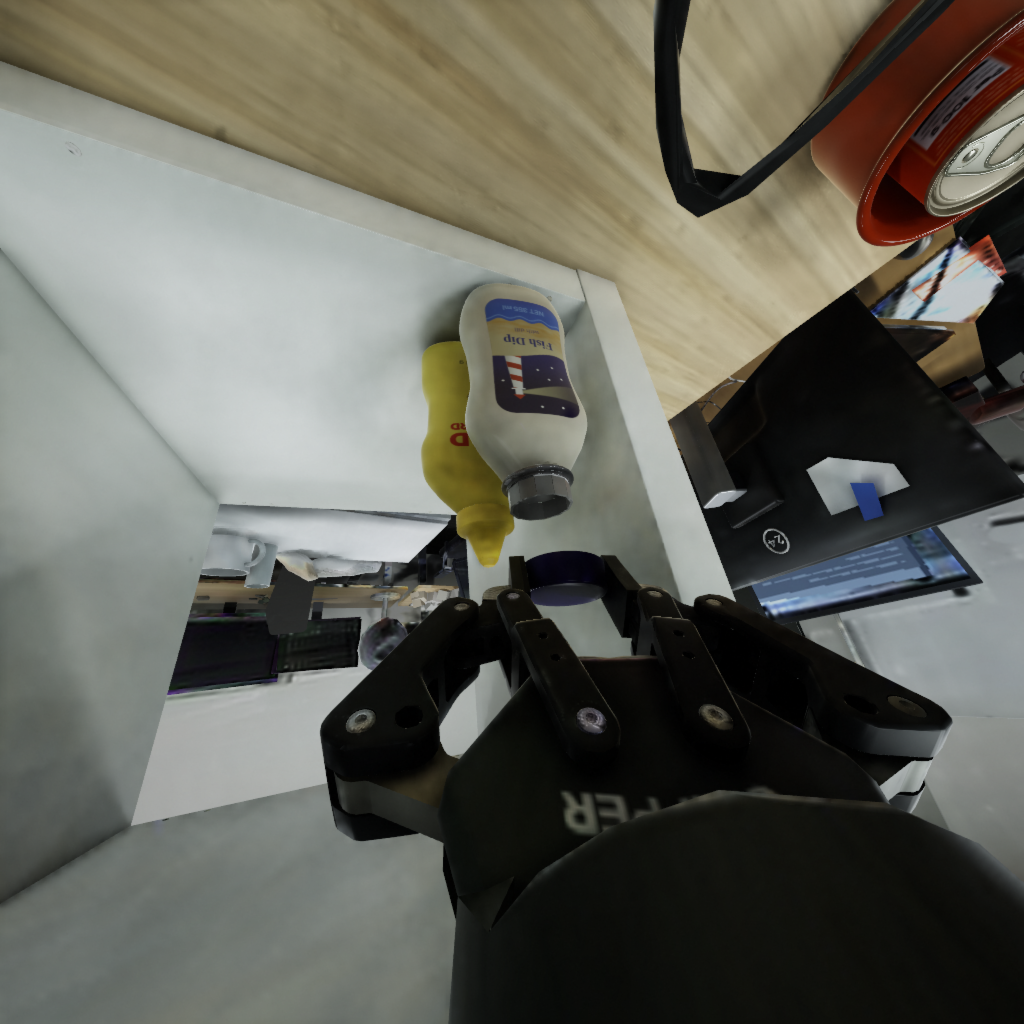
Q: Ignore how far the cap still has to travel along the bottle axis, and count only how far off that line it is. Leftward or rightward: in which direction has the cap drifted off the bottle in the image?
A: Rightward

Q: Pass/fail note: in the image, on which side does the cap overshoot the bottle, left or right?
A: Right

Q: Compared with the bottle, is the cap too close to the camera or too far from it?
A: Too close

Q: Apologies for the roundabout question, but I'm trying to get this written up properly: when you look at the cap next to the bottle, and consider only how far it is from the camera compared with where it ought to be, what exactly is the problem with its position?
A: It's too close to the camera

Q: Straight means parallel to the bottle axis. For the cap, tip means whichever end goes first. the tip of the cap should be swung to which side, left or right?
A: left

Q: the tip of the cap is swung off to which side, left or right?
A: right

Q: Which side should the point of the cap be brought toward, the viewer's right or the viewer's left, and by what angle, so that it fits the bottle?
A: The viewer's left, 4°

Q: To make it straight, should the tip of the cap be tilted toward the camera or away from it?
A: The tip should be tilted 7° toward the camera.

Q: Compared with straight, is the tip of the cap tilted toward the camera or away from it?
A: The tip is tilted 7° away from the camera.

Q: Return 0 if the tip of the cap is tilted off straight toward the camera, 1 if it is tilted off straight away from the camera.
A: 1
